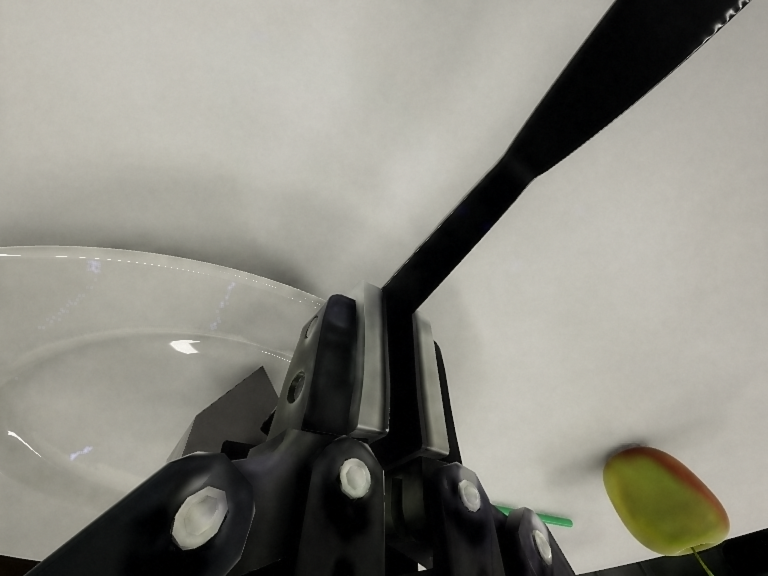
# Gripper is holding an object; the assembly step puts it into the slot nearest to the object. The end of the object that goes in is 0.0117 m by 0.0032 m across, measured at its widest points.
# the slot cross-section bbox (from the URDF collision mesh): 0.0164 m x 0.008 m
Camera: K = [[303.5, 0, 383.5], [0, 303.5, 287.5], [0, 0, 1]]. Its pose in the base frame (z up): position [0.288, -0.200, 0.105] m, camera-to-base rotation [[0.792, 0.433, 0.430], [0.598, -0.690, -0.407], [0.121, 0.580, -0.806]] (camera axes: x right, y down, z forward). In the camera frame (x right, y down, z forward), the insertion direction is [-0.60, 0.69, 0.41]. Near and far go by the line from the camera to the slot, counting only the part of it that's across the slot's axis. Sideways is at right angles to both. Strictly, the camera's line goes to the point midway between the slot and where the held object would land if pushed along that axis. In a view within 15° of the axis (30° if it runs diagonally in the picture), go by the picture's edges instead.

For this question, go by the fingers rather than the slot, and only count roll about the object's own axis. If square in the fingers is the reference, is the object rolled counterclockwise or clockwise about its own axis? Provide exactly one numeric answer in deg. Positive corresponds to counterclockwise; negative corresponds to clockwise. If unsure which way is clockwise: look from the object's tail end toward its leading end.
-19
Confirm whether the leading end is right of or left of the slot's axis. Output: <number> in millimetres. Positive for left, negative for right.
-2
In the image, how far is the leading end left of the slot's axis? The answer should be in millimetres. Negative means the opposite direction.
-2
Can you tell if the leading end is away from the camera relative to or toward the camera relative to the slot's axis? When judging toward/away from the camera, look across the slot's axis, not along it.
Away
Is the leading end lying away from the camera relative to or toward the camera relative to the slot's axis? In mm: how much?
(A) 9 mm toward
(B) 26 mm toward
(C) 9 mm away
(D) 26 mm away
C
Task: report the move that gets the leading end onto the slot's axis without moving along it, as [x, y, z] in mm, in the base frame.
[-6.9, 0.0, 6.7]
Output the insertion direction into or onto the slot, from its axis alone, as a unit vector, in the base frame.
[0.00, -1.00, 0.00]
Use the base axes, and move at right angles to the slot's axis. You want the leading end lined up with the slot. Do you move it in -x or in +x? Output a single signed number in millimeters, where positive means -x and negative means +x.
7
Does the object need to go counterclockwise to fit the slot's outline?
Yes
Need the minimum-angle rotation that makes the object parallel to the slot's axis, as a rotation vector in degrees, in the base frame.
[-1, 0, -1]
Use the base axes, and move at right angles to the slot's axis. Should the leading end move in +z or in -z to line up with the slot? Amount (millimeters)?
+z, 7 mm
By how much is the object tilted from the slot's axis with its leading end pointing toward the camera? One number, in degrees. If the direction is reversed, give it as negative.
-1
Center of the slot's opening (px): (245, 455)
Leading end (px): (273, 434)
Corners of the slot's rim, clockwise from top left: (223, 439), (270, 447), (266, 470), (217, 464)
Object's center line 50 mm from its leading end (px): (348, 352)
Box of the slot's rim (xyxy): [217, 439, 270, 470]
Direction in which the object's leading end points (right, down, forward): [-0.59, 0.69, 0.43]
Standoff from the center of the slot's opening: 4 mm
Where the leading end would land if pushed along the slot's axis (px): (268, 440)
